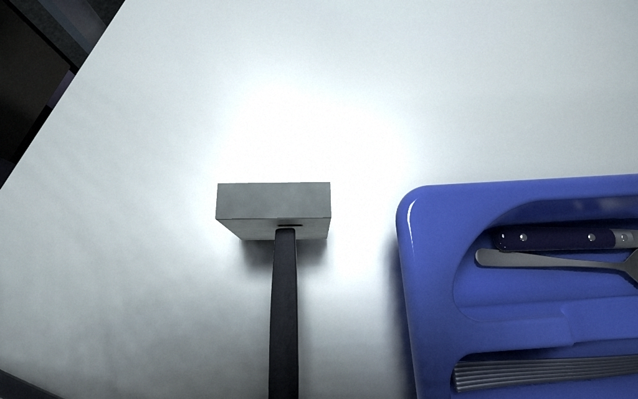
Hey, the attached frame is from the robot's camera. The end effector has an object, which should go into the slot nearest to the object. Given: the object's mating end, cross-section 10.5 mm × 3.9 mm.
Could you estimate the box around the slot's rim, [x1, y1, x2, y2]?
[278, 224, 301, 226]
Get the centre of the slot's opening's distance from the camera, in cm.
16.7 cm
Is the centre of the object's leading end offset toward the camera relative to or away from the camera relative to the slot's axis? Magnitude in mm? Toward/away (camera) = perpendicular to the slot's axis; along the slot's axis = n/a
Can't tell exactly from this view: probably between 2.0 mm toward and 9.0 mm away. A closer look or another angle would help.
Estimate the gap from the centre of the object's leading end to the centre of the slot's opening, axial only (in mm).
1.4 mm
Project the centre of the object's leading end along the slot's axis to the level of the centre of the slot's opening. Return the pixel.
[285, 225]
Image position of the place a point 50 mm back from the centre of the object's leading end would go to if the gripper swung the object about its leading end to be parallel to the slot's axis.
[284, 337]
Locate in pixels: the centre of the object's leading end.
[285, 228]
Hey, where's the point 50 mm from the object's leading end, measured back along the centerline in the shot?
[283, 338]
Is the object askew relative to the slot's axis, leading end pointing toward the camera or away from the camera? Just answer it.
away
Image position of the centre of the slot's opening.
[290, 225]
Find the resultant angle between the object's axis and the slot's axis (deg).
4°
